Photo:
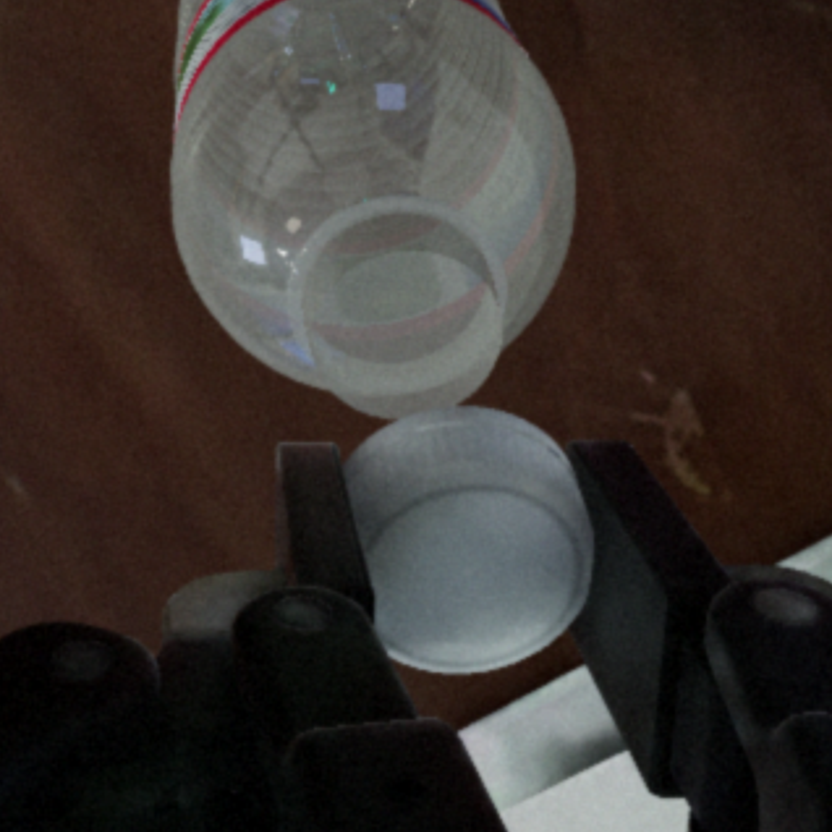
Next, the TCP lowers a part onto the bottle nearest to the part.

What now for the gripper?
Shift the part 8.1 mm nearer to the camera. Then guide it straight on.
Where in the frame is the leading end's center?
(451, 512)
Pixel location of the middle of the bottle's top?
(406, 337)
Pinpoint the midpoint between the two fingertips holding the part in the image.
(446, 517)
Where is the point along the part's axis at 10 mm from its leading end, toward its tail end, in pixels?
(466, 568)
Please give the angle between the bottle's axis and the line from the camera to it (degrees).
29 deg
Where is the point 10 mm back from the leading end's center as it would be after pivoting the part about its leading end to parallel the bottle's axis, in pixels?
(465, 567)
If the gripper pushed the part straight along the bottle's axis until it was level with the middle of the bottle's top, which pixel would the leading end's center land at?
(421, 390)
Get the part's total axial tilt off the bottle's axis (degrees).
1 deg
